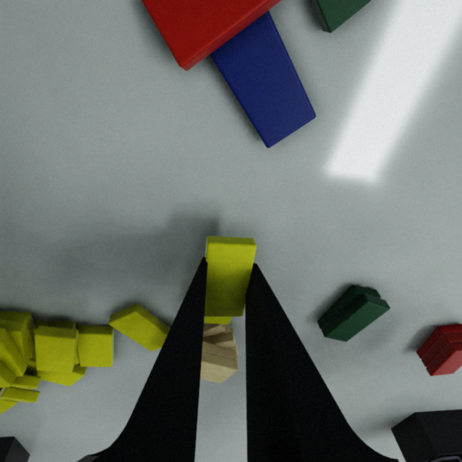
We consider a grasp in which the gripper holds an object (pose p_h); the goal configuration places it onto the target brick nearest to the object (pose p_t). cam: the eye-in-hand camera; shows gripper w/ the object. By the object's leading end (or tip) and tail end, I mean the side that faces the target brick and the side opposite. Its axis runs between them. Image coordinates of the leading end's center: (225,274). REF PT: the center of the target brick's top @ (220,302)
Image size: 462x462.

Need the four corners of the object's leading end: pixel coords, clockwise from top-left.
(206,234), (254,237), (240,307), (199,307)
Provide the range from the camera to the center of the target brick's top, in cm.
16.3 cm
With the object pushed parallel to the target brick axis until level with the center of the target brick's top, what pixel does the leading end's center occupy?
(224,265)
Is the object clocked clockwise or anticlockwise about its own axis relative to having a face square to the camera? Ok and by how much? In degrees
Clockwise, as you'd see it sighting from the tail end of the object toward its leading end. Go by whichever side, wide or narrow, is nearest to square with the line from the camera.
clockwise, 15°
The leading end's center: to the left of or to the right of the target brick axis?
right
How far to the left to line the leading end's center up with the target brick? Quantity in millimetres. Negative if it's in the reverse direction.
4.0
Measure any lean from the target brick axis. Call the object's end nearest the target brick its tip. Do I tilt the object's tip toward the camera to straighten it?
Yes.
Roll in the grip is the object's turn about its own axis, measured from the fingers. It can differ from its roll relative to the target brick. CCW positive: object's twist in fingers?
+6°
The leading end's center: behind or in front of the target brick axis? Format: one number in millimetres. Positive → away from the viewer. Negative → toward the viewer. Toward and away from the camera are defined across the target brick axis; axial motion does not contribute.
-29.0
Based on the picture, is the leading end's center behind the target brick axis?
no
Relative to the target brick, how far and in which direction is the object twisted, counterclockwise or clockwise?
It's twisted 7° counterclockwise.
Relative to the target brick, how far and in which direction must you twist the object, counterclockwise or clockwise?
Twist it 7° clockwise.
